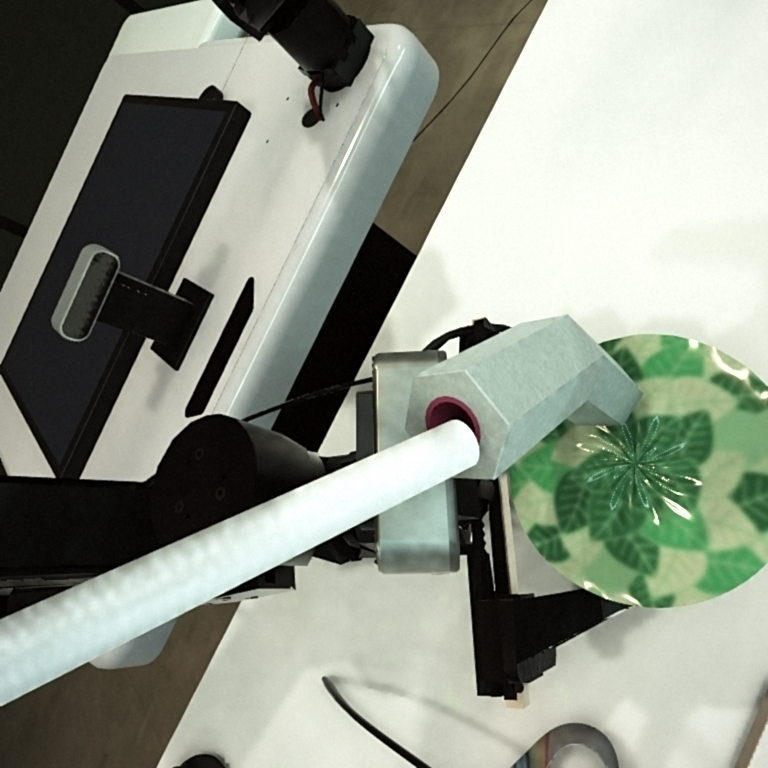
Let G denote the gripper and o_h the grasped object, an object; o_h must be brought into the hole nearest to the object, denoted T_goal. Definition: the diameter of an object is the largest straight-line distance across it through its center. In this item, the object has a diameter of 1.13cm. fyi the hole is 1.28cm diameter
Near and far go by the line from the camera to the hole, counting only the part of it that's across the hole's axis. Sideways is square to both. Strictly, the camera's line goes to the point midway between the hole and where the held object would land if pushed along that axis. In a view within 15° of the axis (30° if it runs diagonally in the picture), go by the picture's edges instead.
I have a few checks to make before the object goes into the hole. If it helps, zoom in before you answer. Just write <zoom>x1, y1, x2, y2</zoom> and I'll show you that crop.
<zoom>330, 390, 590, 650</zoom>
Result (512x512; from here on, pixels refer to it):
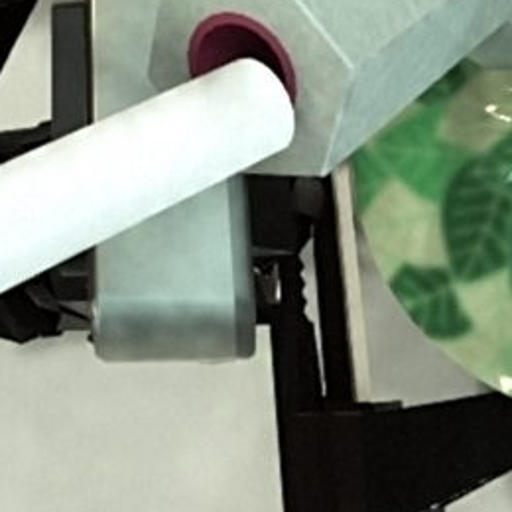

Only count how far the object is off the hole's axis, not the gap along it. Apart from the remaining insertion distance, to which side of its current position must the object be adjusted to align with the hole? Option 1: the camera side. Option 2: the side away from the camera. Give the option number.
2

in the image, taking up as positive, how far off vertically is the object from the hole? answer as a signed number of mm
-4.3 mm

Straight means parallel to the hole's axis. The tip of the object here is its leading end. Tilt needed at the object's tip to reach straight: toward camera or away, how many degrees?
Away, 13°

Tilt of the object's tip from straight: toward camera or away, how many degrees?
Toward, 13°

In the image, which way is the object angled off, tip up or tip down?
Tip down

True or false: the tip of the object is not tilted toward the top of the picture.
True

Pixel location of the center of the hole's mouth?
(240, 73)

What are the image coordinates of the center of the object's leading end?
(259, 104)

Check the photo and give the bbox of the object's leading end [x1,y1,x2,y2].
[226, 59, 294, 150]

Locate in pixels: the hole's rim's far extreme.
(208, 95)

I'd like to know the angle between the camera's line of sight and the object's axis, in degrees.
55°

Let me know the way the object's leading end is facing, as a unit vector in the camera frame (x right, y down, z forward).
[0.81, -0.30, 0.50]

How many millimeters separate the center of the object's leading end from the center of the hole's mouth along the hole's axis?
3.9 mm

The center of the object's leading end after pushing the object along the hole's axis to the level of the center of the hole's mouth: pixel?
(277, 92)

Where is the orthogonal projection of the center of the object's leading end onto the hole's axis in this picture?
(221, 85)

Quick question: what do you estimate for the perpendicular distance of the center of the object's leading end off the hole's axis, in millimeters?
5.3 mm
